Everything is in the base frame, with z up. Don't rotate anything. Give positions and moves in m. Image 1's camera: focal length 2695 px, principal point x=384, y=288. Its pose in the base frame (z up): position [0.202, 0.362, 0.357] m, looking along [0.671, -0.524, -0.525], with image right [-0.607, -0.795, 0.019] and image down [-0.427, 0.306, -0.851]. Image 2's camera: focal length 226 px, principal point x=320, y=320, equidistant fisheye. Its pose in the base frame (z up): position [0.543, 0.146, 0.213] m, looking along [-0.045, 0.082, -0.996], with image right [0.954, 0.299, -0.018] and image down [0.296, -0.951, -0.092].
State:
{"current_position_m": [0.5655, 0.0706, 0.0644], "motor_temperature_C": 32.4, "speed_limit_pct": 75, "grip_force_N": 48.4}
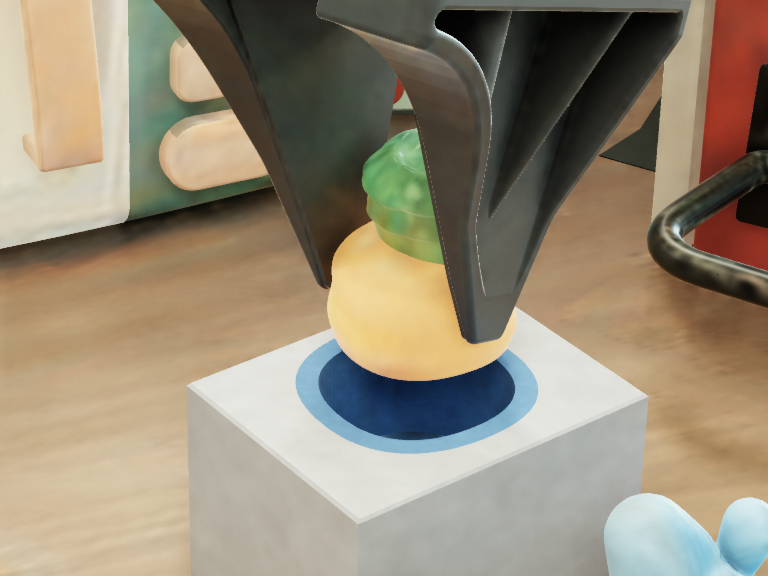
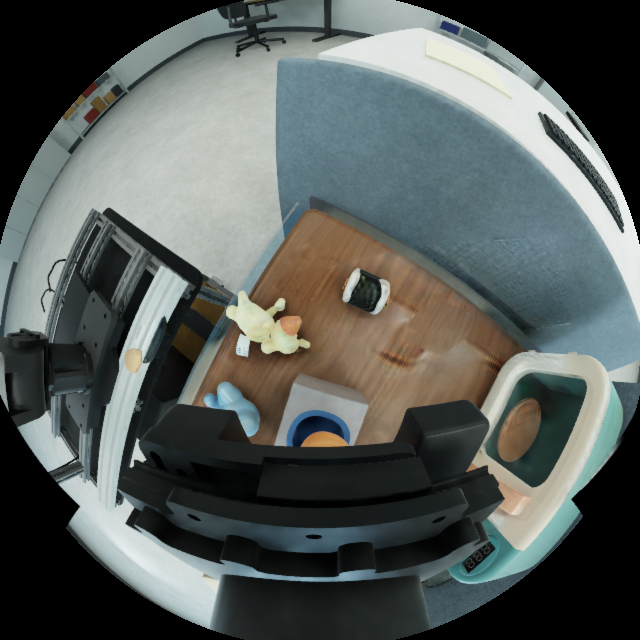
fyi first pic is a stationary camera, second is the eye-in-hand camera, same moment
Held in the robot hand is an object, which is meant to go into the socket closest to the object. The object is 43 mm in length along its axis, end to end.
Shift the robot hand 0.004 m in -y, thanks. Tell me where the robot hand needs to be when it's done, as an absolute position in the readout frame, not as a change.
[0.5655, 0.0666, 0.0644]
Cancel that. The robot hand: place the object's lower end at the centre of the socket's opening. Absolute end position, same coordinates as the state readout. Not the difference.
[0.5586, 0.0768, 0.0584]
